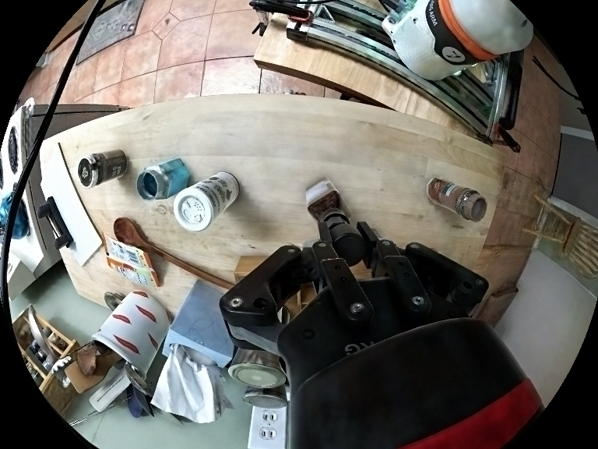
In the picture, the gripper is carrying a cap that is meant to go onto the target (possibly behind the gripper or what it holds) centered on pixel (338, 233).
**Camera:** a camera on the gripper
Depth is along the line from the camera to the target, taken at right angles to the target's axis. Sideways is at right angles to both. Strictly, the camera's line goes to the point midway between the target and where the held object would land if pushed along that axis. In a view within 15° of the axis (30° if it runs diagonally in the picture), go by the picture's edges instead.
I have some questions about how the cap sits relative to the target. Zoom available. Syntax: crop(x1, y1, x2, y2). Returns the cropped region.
crop(300, 190, 400, 290)
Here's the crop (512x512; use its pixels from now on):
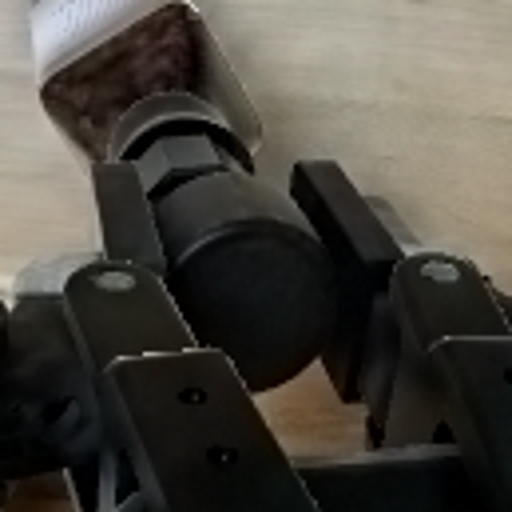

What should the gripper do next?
Move the cap 1.8 mm left and 3.5 mm farther from the camera. Then push it straight on.

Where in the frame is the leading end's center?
[223, 255]

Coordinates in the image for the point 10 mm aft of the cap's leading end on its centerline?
[236, 286]

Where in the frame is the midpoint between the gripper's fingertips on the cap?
[208, 218]

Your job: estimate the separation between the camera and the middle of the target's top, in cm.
18.2 cm

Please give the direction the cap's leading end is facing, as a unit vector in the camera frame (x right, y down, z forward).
[0.00, -0.37, 0.93]

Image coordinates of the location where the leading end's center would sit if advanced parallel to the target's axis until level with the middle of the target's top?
[200, 201]
